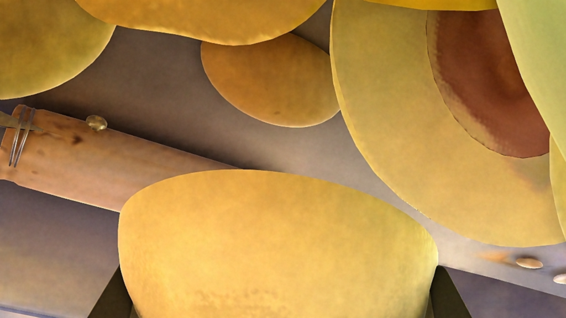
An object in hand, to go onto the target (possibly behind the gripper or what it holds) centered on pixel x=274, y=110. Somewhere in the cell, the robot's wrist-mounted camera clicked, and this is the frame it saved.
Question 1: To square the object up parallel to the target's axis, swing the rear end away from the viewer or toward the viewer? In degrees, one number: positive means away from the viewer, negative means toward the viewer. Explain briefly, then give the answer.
If it were straight, the object would be seen about 68° from end-on
It's seen about 64° from end-on
Its rear end leans 68 - 64 = 4° toward the viewer, so its leading end points away from the viewer
Answer: 4

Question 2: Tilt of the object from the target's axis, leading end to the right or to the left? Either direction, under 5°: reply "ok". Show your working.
Leading end at [283, 248]
10 mm back along its center line: [280, 292]
If it were straight, that would be at [279, 293]
The difference has a component of 1.0 px to the right
At about 4.86 px/mm, that's 1.0 / 4.86 = 0.2 mm
Its rear end leans asin(0.2 / 10) = 1° that way, so its leading end points to the left
Answer: ok

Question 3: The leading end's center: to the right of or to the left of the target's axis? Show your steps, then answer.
Leading end at [283, 248], target at [274, 110]
Gap along the axis ≈ 35.9 mm
Pushed straight on, it lands at [294, 112]
Its miss has a component of 20.4 px to the right
Scale that way ≈ 4.07 px/mm
Offset = 20.4 / 4.07 = 5.0 mm
Answer: right
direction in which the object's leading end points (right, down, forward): [0.05, -0.83, 0.56]
